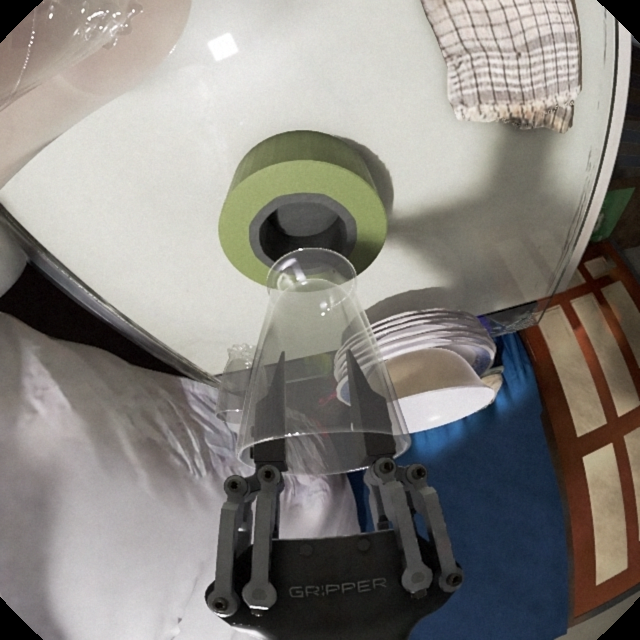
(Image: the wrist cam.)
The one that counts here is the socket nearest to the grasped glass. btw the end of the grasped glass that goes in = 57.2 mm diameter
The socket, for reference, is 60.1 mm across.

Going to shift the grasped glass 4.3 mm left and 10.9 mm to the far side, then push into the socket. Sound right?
Not yet. That move goes the wrong way. Swing the grasped glass's rear end 6° to the far side, pivoting on its leading end. Shift the grasped glass 4.3 mm left and 10.9 mm to the near side. Then slide it straight in.
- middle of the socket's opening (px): (303, 238)
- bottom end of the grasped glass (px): (311, 282)
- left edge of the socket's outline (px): (258, 241)
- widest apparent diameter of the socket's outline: 88 px
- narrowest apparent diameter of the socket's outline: 67 px
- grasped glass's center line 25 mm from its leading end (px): (313, 312)
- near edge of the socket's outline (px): (301, 200)
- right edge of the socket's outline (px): (347, 236)
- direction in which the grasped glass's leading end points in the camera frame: [-0.07, -0.76, 0.65]
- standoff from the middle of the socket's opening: 30.9 mm
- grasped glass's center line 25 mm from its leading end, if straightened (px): (313, 315)
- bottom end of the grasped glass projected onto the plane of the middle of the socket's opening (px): (309, 250)
